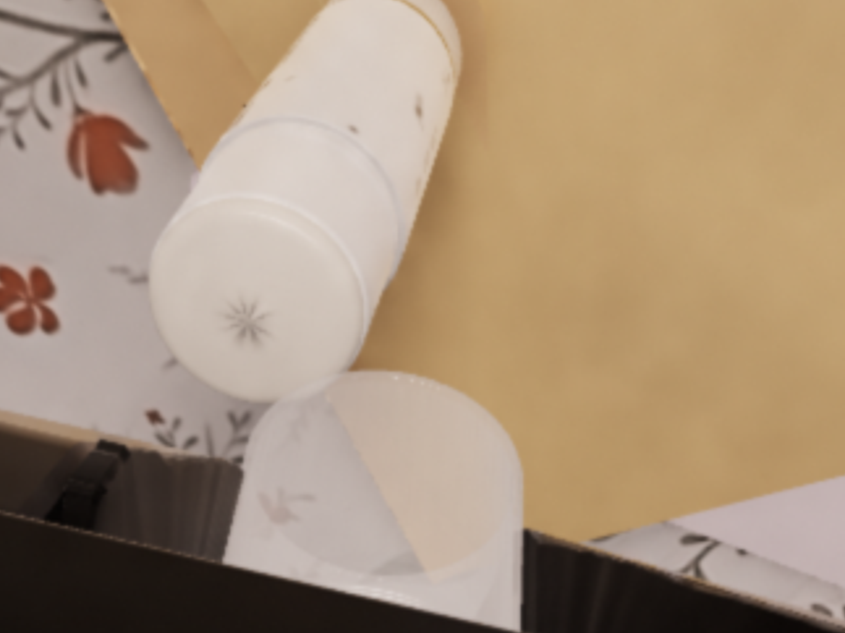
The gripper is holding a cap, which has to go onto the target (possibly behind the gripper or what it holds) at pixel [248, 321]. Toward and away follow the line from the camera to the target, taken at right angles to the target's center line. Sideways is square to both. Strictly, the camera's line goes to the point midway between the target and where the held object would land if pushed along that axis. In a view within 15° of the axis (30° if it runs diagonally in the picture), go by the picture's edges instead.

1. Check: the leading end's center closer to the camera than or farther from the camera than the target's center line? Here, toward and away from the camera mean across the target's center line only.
farther

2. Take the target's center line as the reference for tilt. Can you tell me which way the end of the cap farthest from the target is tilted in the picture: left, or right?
Right

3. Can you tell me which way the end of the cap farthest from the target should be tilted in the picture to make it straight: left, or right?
Left
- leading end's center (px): (382, 484)
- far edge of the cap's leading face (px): (339, 571)
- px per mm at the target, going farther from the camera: 8.5
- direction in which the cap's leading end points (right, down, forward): [0.08, -0.73, 0.68]
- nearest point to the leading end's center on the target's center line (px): (205, 403)
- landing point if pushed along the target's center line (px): (406, 396)
